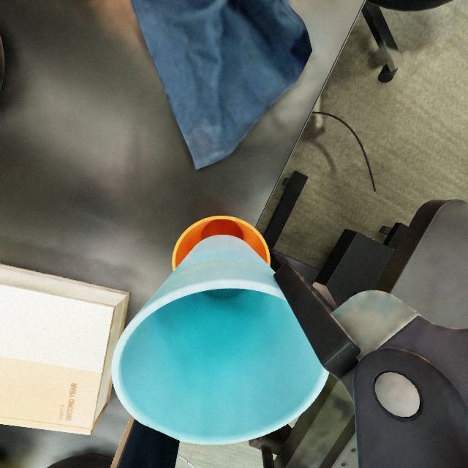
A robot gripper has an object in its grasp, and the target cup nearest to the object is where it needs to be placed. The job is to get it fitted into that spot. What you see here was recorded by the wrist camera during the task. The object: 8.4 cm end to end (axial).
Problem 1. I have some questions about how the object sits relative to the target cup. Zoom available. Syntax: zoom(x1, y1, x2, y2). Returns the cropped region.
zoom(30, 170, 300, 440)
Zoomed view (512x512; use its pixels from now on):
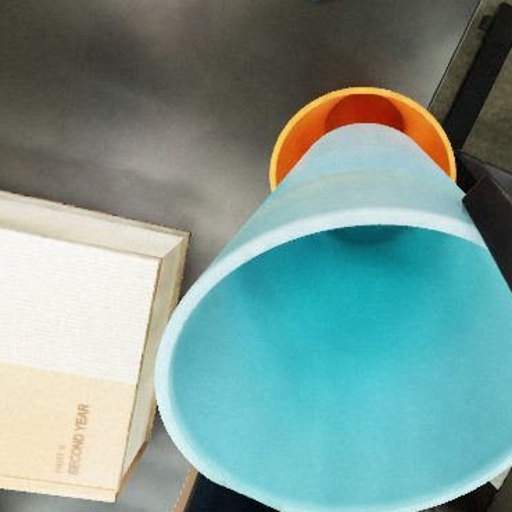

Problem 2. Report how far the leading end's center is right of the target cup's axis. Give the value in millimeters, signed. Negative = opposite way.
0.4

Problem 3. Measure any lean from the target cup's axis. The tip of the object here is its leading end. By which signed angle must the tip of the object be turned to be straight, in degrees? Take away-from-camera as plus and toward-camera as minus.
+4°

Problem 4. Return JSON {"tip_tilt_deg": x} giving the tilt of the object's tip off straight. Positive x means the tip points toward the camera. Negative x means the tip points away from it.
{"tip_tilt_deg": 4}

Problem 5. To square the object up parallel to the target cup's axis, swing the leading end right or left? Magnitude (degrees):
1 degree right

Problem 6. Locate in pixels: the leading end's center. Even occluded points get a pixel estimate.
(365, 185)

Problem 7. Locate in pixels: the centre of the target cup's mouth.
(364, 179)

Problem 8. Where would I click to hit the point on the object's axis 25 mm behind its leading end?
(366, 219)

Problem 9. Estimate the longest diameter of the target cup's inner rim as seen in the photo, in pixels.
174

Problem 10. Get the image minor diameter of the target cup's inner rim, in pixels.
161

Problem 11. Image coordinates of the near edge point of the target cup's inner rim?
(364, 93)

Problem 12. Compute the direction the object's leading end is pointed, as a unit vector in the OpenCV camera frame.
[-0.08, -0.30, 0.95]

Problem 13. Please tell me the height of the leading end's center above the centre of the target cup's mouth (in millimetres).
4.4

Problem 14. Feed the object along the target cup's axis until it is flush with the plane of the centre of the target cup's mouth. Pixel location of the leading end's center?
(365, 181)

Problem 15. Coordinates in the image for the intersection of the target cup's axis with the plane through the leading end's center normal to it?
(364, 183)
